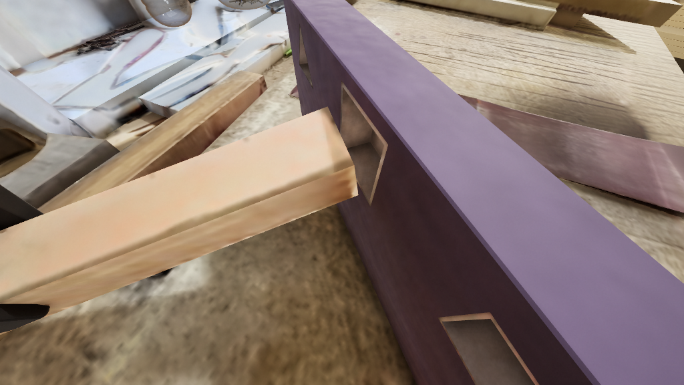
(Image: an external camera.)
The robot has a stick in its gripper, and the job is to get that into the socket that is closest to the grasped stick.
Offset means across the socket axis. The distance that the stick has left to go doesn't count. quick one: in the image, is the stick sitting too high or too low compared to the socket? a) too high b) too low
b
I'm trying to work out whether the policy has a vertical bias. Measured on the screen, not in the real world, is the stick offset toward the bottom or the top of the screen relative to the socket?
Bottom
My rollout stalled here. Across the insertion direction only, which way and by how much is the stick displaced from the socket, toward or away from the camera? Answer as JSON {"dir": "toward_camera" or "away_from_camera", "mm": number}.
{"dir": "away_from_camera", "mm": 3}
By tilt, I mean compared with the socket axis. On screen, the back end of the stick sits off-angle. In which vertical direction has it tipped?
Down
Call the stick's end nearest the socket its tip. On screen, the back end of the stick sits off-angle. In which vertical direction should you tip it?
Up
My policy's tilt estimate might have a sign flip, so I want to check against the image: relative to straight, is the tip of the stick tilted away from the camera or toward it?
The tip is tilted toward the camera.
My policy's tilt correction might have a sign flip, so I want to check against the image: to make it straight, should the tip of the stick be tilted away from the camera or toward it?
The tip should be tilted away from the camera.
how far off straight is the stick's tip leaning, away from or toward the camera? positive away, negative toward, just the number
-11°
